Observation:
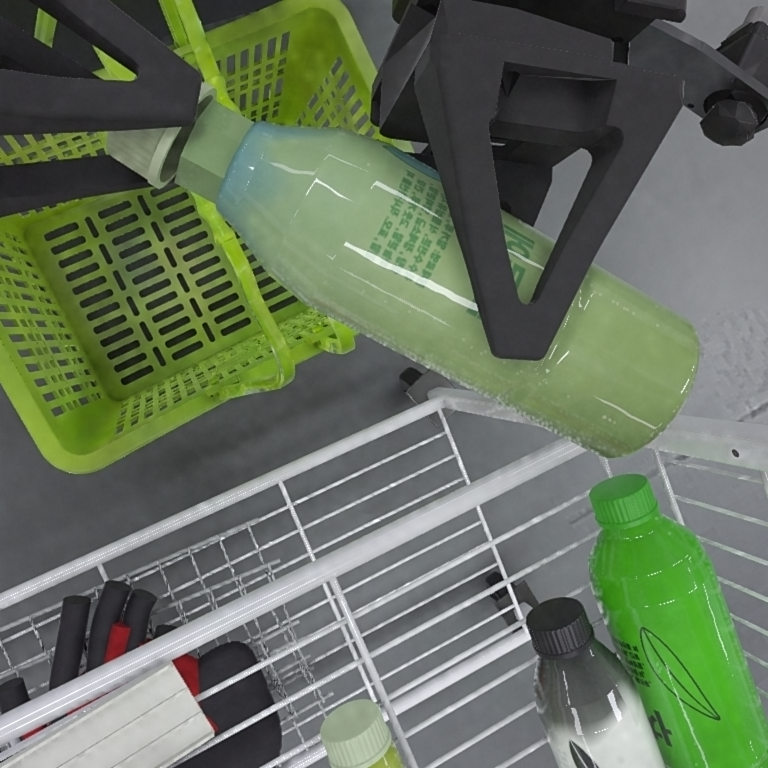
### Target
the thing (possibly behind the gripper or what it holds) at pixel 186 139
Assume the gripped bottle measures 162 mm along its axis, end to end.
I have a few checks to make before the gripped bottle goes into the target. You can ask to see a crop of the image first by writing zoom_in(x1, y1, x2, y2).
zoom_in(70, 0, 490, 420)
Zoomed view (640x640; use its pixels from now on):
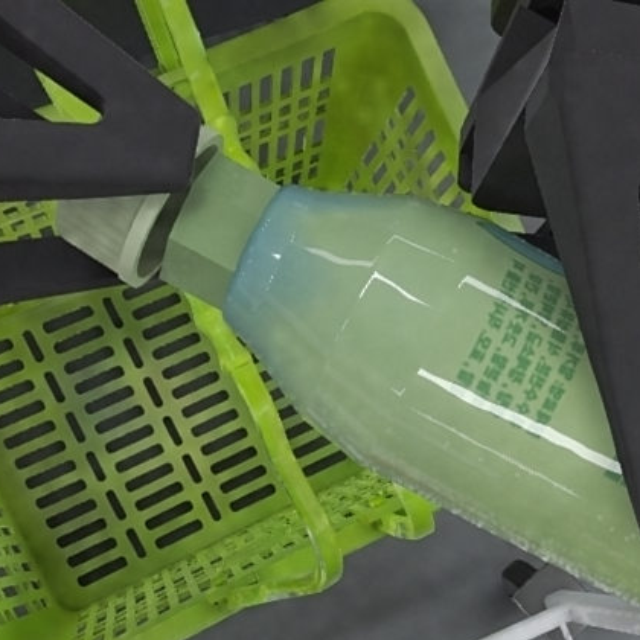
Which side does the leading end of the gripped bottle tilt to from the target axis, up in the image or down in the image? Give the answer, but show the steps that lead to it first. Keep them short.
Leading end at (191, 218)
50 mm back along its center line: (429, 349)
If it were straight, that would be at (417, 369)
The difference has a component of 23.7 px up in the image
At about 5.14 px/mm, that's 23.7 / 5.14 = 4.6 mm
Its rear end leans asin(4.6 / 50) = 5° that way, so its leading end points down in the image
So: Down
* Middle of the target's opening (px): (177, 212)
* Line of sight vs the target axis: 80°
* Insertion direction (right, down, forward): [-0.83, -0.51, -0.24]
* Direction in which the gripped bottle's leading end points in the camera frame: [-0.87, -0.44, -0.21]
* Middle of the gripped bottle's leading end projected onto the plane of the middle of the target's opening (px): (178, 209)
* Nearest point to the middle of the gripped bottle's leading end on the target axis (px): (190, 220)
